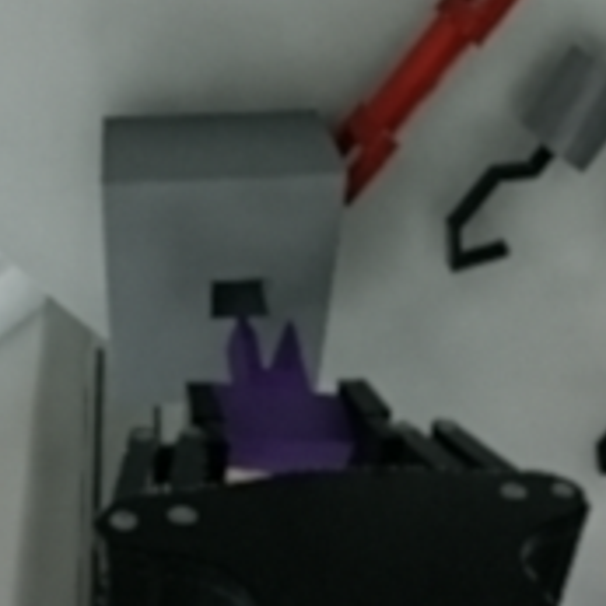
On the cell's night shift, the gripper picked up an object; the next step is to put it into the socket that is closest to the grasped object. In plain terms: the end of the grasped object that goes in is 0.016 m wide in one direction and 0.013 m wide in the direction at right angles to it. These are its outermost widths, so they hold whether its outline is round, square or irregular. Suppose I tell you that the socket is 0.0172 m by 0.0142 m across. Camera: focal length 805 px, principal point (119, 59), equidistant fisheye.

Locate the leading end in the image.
(259, 334)

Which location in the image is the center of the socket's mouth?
(241, 299)

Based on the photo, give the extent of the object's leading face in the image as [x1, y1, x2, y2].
[224, 313, 294, 354]

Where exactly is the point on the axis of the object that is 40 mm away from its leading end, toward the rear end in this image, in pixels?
(281, 444)

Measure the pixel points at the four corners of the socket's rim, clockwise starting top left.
(210, 280), (273, 277), (270, 316), (209, 319)

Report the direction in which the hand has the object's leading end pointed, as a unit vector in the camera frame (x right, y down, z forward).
[0.00, -0.38, 0.93]

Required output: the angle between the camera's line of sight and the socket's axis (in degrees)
40°

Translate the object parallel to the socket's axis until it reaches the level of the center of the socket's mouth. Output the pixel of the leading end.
(255, 314)

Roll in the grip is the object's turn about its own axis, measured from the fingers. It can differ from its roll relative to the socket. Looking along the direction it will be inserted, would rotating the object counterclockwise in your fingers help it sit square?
Yes

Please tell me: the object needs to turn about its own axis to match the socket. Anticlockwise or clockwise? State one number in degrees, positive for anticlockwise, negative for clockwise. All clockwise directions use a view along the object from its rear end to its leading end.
13

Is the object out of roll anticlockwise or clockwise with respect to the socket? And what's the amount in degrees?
Clockwise, 13°

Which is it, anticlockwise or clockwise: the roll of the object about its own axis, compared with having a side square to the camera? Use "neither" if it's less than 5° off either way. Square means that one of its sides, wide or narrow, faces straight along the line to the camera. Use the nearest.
Clockwise

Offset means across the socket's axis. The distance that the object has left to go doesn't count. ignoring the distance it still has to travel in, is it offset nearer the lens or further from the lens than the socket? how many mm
further from the lens, 6.8 mm
